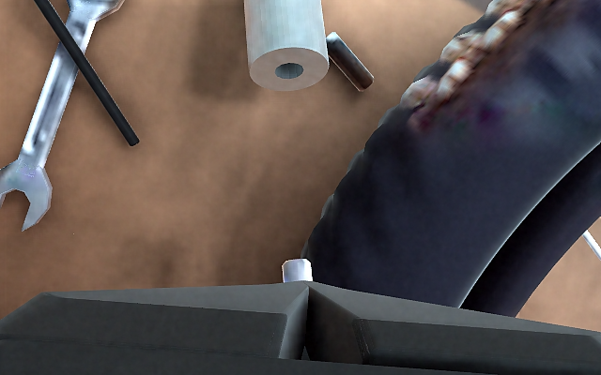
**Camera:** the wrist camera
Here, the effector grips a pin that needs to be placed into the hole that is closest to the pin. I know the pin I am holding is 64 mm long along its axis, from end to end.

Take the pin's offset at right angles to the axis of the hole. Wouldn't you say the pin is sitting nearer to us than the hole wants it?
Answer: Yes
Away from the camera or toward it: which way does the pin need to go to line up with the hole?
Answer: away
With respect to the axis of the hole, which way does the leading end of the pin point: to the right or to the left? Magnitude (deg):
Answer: 0°
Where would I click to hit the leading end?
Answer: [295, 260]
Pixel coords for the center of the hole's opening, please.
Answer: [289, 71]
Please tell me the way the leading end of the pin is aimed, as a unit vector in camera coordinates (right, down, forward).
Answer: [-0.10, -0.96, 0.28]
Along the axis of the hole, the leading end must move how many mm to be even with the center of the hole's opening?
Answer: 61.8 mm
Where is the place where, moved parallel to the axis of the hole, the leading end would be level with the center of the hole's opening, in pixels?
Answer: [277, 56]
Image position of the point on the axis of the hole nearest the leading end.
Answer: [308, 262]
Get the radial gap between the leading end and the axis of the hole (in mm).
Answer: 9.3 mm
